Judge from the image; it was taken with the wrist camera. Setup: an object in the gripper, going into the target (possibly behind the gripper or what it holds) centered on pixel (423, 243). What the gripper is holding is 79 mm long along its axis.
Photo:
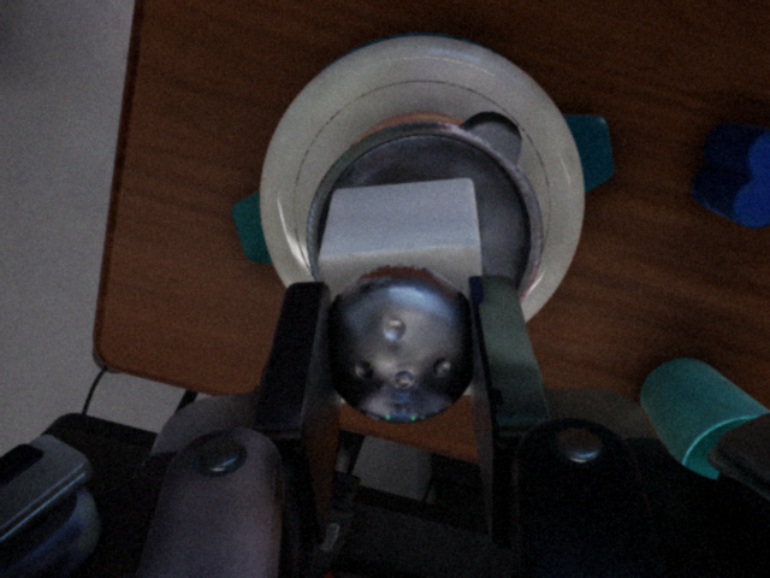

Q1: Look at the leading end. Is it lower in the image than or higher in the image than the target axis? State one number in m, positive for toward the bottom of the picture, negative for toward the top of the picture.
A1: -0.0006
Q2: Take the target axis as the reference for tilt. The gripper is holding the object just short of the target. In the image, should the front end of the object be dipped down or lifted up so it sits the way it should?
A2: up
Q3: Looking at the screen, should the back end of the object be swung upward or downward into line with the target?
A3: downward
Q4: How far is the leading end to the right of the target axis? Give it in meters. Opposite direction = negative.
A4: -0.0043
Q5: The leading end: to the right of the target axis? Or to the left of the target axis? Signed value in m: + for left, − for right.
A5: 0.0043
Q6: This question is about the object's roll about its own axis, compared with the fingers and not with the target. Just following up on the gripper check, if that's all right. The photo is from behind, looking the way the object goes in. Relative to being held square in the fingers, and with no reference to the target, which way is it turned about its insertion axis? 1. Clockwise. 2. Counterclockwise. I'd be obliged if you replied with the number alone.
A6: 2
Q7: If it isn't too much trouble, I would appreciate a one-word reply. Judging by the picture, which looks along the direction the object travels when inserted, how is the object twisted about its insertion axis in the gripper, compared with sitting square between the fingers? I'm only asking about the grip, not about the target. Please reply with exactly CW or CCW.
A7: CCW
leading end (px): [407, 250]
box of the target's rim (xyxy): [318, 135, 530, 341]
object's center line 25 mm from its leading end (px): [405, 274]
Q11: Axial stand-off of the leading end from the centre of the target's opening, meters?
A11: Unclear when looking along the axis: about 0.0000 to 0.0130 m. A side view would help.
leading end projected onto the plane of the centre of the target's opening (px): [408, 241]
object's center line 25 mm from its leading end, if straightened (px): [406, 279]
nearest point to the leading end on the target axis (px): [424, 252]
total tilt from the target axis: 2°
